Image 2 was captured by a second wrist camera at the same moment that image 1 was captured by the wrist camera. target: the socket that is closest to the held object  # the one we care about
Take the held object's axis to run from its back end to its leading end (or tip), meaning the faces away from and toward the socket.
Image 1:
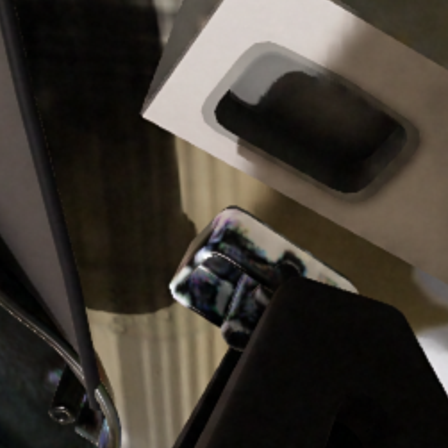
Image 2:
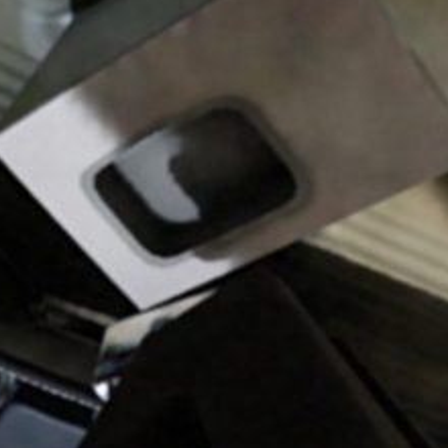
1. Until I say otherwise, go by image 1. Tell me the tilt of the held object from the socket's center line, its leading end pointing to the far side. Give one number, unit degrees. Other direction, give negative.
0
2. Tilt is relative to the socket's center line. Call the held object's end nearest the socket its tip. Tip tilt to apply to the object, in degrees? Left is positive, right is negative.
+7°
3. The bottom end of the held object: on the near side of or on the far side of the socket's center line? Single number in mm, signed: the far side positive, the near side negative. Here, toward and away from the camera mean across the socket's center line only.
7
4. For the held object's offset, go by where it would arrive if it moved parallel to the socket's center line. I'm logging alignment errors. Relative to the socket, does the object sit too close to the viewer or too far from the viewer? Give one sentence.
It sits too far from the viewer.
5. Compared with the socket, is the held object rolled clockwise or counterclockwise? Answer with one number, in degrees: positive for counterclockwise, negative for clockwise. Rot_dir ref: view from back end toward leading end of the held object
0
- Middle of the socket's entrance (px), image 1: (311, 124)
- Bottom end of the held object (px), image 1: (274, 268)
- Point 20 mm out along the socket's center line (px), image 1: (289, 237)
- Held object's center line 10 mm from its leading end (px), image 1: (251, 332)
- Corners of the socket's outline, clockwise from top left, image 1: (265, 40), (420, 129), (354, 201), (205, 118)
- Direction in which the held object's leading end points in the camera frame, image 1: [0.28, -0.56, 0.78]
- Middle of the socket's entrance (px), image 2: (190, 185)
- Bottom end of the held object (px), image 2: (202, 336)
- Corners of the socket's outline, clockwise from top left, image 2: (78, 176), (228, 92), (309, 194), (158, 265)
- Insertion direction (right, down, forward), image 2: [0.13, -0.58, 0.80]
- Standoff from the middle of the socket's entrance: 19 mm
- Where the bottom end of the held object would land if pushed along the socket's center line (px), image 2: (239, 221)
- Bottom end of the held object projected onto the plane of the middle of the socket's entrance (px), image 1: (296, 164)
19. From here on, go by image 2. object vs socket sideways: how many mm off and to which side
6 mm, right
